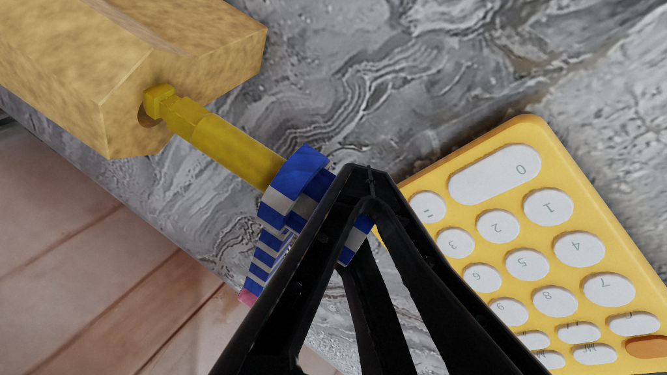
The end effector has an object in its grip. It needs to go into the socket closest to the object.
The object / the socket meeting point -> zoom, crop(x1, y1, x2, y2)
crop(90, 0, 270, 180)
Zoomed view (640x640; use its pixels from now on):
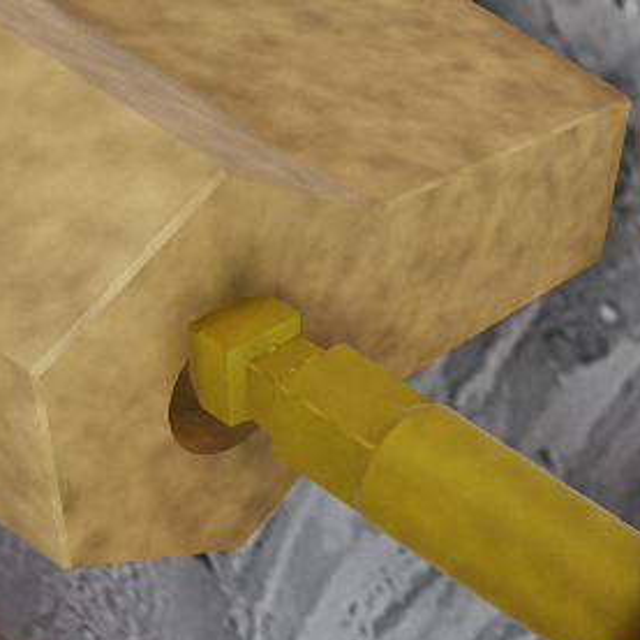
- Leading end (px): [215, 337]
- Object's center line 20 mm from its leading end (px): [397, 457]
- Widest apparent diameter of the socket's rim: 163 px
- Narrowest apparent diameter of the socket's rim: 100 px
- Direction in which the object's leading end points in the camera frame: [-0.83, -0.54, 0.11]
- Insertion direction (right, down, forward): [-0.83, -0.54, 0.12]
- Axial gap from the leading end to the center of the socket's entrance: 0.1 mm
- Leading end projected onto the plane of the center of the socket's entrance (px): [214, 336]
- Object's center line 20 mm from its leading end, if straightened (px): [395, 457]

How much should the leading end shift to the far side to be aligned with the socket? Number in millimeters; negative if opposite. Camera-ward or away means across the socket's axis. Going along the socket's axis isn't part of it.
6.3

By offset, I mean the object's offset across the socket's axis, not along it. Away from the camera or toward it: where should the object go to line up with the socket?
Away from it

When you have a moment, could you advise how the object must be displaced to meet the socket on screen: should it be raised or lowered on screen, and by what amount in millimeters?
Lowered, 2.6 mm

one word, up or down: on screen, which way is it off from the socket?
up
